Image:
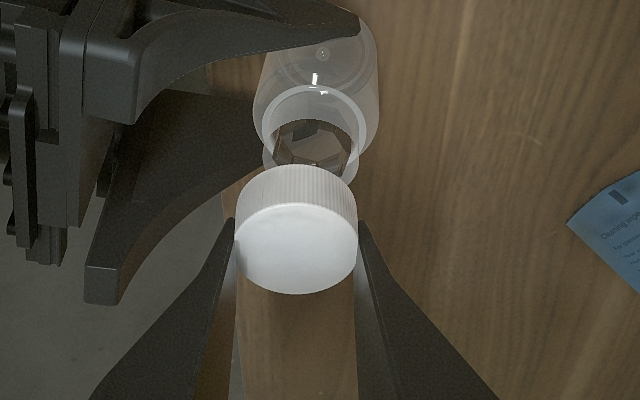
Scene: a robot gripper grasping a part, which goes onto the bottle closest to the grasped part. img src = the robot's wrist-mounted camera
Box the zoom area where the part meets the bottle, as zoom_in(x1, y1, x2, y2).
zoom_in(200, 90, 410, 300)
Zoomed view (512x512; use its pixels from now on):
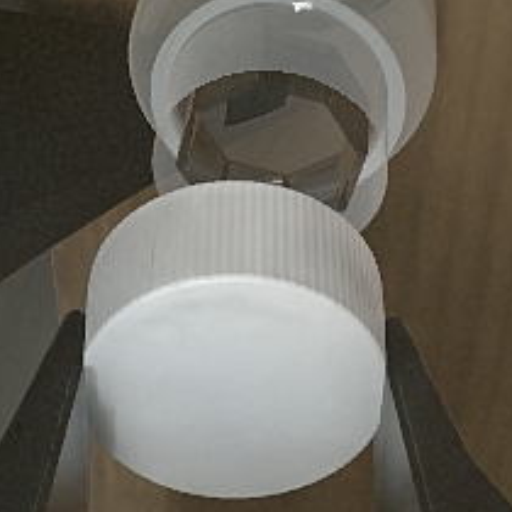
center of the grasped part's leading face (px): [235, 296]
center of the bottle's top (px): [271, 160]
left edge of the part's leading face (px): [88, 287]
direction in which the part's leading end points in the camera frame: [-0.02, -0.64, 0.77]
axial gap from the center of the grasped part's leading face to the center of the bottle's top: 23 mm
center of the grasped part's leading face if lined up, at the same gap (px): [260, 265]

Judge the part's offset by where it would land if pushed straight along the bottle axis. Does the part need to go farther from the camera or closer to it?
Closer to the camera, by 6 mm.

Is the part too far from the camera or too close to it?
Too far from the camera, by 6 mm.

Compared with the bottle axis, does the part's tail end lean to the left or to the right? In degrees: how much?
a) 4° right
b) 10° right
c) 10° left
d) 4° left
a

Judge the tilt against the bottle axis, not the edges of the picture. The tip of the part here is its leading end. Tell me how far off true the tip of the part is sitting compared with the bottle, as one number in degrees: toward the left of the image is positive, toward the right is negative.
4°

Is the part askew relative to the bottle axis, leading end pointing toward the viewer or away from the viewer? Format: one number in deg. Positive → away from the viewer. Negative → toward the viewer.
0
